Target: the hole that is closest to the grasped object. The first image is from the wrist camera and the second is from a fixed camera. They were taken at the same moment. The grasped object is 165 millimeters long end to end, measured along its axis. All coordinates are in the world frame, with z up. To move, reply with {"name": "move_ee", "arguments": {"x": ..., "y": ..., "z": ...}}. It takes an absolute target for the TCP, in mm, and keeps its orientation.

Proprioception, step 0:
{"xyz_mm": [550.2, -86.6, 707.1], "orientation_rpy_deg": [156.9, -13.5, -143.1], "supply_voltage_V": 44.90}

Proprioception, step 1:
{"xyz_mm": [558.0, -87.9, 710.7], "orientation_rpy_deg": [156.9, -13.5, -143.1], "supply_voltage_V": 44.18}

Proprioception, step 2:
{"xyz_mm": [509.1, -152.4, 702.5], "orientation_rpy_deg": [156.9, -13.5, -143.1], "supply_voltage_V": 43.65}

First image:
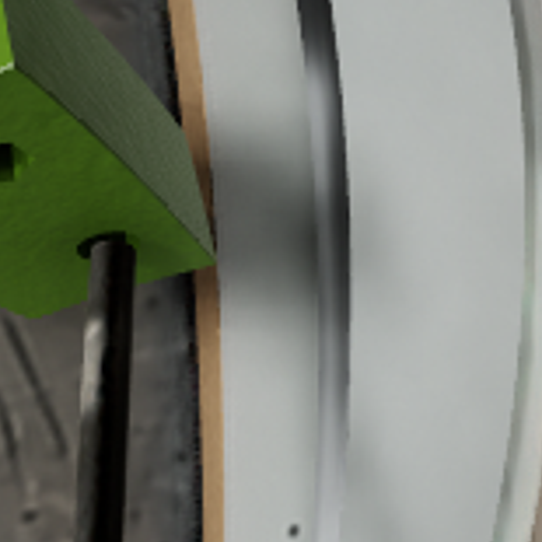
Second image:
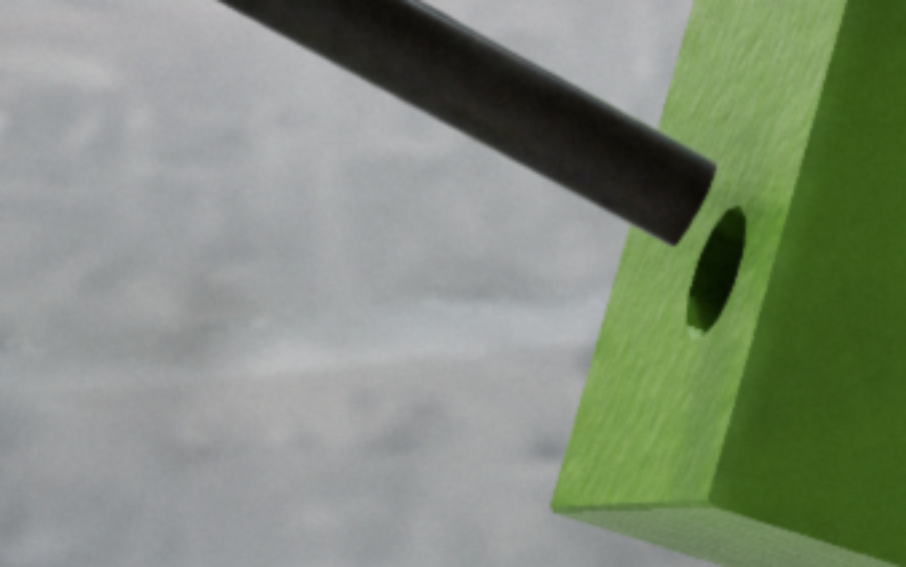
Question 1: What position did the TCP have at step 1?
[558.0, -87.9, 710.7]
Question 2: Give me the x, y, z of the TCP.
[509.1, -152.4, 702.5]
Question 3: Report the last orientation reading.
[156.9, -13.5, -143.1]
